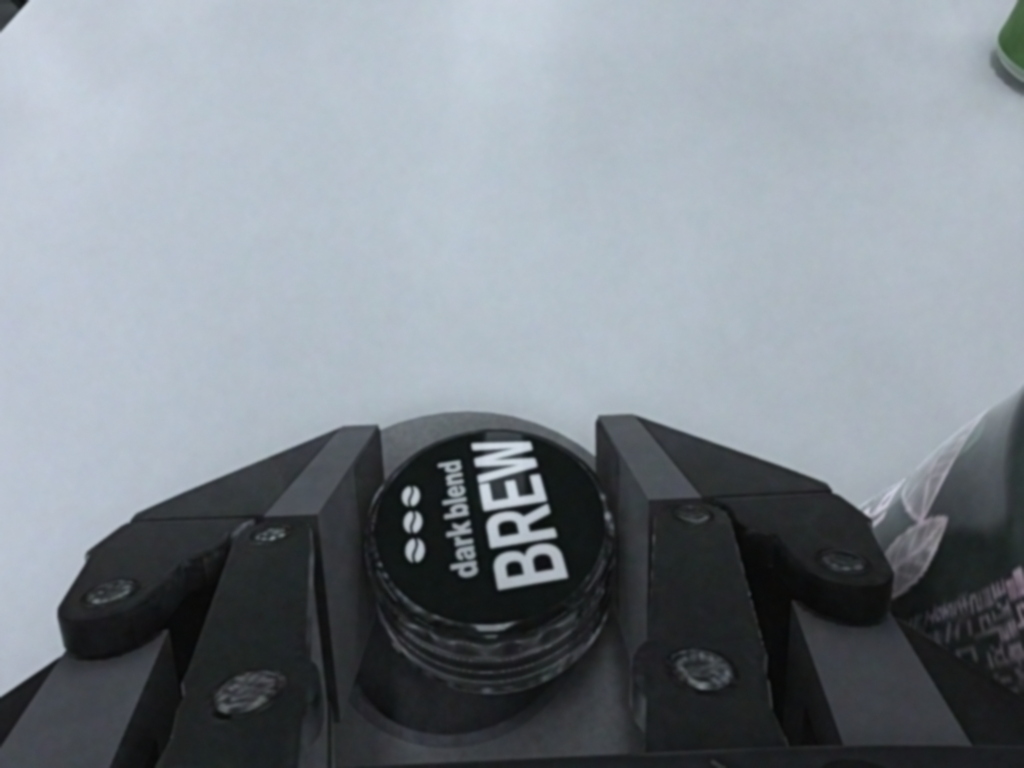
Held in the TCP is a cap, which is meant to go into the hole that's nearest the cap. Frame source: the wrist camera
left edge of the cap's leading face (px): (380, 608)

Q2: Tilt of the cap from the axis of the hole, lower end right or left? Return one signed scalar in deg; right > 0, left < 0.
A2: -4
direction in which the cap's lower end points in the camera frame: [0.03, 0.74, 0.67]
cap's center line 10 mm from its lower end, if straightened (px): (491, 557)

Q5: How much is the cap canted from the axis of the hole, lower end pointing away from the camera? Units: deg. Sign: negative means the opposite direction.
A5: -12
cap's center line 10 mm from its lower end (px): (491, 544)

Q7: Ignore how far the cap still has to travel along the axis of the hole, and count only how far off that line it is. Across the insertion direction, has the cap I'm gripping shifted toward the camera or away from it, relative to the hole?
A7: It has shifted toward the camera.
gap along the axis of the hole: 8.2 mm
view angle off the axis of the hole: 17°
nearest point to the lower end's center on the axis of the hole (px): (450, 577)
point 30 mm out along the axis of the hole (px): (432, 527)
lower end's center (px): (494, 578)
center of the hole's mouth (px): (455, 591)
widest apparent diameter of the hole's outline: 262 px
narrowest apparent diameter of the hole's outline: 245 px
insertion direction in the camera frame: [0.03, 0.57, 0.82]
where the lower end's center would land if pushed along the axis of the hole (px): (497, 592)
